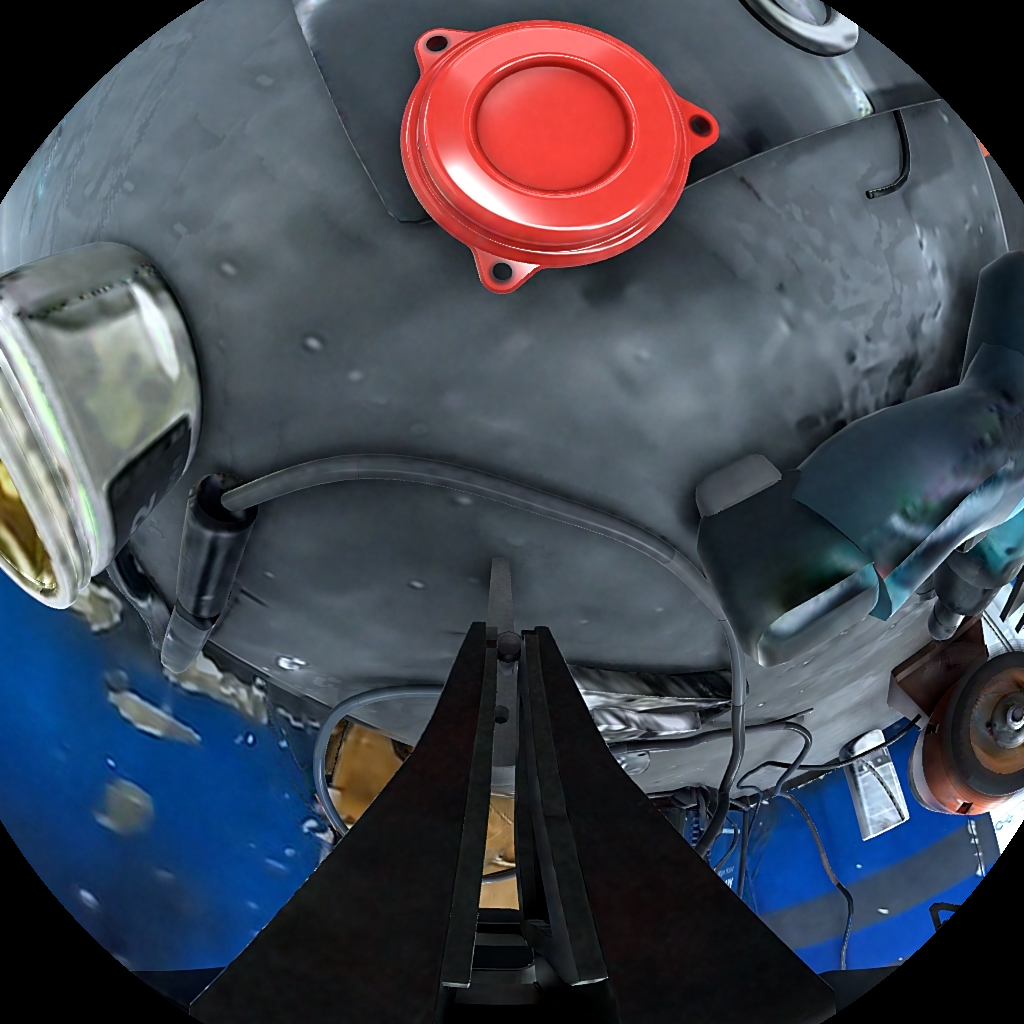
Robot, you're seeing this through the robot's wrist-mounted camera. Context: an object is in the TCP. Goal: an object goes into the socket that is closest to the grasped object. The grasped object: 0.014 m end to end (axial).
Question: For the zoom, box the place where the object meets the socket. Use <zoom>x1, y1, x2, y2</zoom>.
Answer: <zoom>430, 620, 560, 750</zoom>
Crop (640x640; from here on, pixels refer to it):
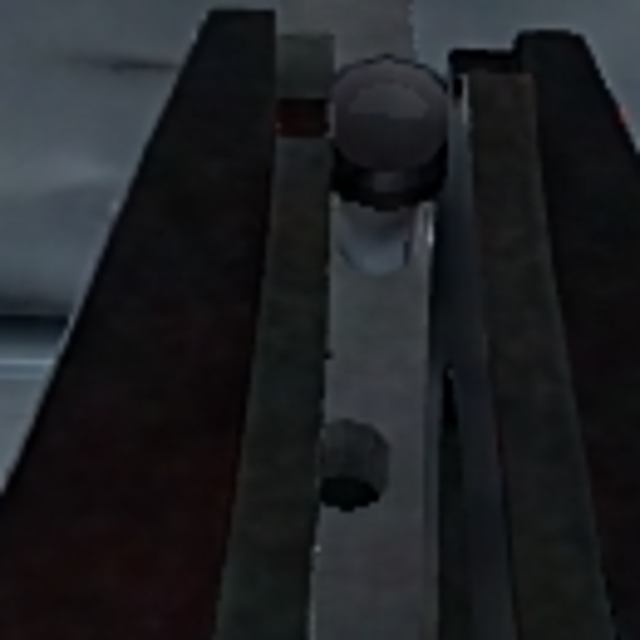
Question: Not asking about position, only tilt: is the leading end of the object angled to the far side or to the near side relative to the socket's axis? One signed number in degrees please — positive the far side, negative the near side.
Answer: 5
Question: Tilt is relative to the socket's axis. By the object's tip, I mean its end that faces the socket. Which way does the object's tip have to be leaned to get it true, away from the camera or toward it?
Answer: Toward
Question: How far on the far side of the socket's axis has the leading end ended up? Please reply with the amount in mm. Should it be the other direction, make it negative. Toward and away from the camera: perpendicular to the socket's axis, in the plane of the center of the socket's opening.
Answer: 0.2
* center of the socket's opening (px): (345, 464)
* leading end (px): (376, 242)
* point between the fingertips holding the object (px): (384, 104)
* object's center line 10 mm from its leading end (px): (384, 143)
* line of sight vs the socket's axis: 24°
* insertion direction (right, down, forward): [-0.05, 0.79, 0.62]
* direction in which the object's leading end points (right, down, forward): [-0.04, 0.74, 0.68]
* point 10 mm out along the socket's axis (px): (350, 390)
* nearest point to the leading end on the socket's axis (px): (361, 244)
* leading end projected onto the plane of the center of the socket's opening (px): (358, 462)
